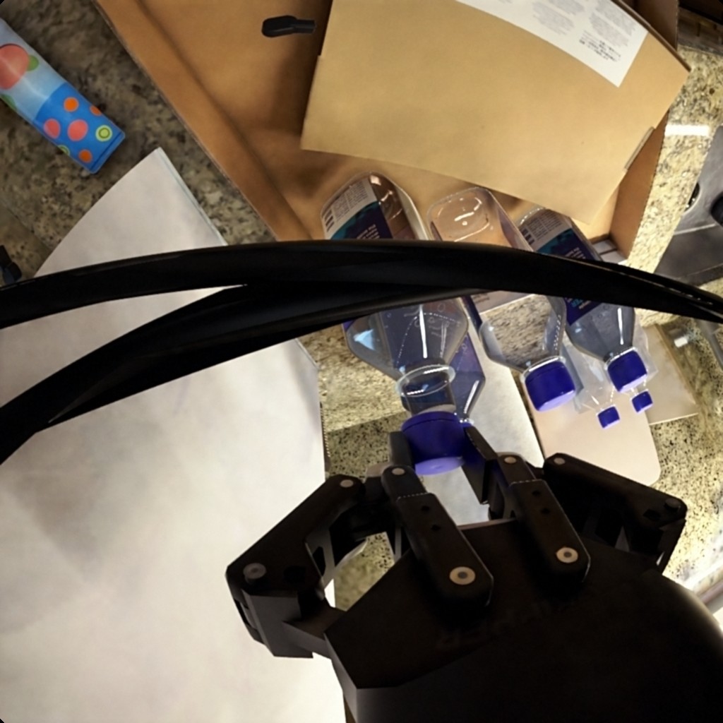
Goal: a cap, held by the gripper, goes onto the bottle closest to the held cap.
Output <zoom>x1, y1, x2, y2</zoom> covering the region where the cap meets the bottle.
<zoom>370, 380, 470, 480</zoom>
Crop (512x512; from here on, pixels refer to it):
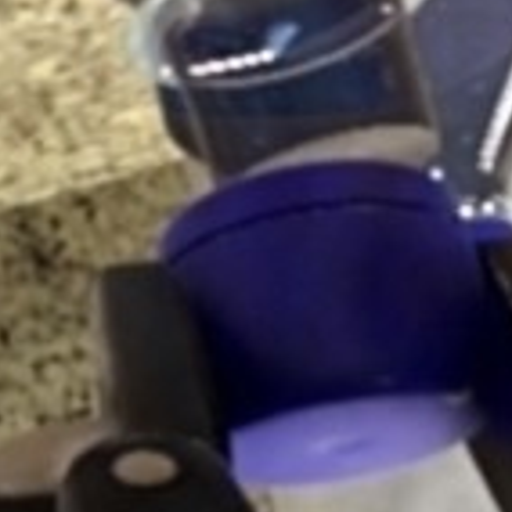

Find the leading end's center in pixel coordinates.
[307, 225]

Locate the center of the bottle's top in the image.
[330, 176]

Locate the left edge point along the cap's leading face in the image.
[156, 254]

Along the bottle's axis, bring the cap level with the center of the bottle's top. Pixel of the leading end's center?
[290, 167]

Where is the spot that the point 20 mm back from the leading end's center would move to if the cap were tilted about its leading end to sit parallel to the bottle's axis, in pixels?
[362, 426]

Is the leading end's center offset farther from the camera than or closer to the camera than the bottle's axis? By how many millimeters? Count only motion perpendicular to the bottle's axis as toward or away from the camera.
Closer, 6.2 mm

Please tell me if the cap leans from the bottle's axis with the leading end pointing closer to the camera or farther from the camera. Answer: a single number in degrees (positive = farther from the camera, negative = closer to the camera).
7

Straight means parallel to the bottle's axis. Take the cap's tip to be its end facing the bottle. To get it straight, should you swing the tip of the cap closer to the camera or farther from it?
closer

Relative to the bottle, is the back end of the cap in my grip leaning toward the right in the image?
No

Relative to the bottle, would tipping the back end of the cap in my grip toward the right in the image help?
Yes

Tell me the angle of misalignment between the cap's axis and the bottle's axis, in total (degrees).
9°
